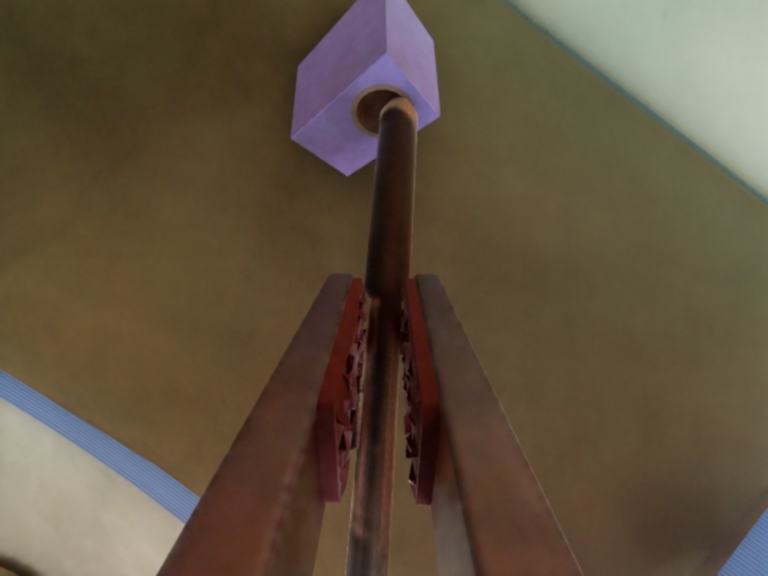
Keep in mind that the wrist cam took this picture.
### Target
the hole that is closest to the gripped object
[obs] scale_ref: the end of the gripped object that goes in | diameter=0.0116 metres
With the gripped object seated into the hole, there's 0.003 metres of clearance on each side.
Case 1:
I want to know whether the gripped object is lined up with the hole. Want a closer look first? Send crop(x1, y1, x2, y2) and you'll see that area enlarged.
crop(300, 30, 520, 250)
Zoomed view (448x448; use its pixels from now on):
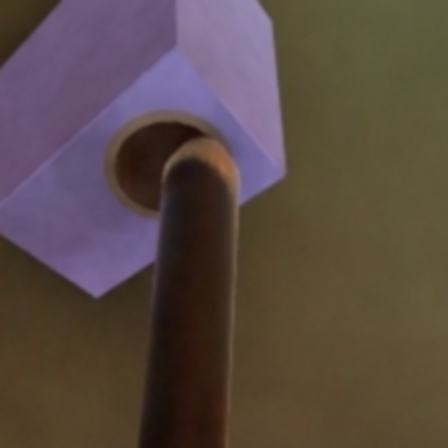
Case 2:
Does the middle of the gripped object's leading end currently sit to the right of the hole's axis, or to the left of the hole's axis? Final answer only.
Right
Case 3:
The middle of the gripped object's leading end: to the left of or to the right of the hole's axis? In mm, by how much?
5.4 mm right
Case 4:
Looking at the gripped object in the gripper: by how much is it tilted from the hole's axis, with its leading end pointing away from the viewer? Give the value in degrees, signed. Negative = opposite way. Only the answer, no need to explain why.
0
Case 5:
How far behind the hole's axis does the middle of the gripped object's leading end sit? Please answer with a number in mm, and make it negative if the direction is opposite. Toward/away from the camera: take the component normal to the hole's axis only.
-4.6
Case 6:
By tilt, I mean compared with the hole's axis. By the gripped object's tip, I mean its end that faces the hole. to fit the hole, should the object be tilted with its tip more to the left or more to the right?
left
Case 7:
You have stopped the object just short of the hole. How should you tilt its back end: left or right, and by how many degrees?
Right, 5°
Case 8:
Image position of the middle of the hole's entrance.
(168, 170)
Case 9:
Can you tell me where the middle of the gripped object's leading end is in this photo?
(202, 159)
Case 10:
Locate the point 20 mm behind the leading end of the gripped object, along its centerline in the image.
(195, 265)
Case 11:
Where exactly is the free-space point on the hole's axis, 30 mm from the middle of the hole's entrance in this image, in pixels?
(171, 326)
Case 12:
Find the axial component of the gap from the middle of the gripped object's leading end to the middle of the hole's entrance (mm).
3.3
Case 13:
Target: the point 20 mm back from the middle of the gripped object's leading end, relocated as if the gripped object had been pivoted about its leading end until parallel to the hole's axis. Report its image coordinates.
(206, 264)
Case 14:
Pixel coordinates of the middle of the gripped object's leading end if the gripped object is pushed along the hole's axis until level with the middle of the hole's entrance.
(201, 143)
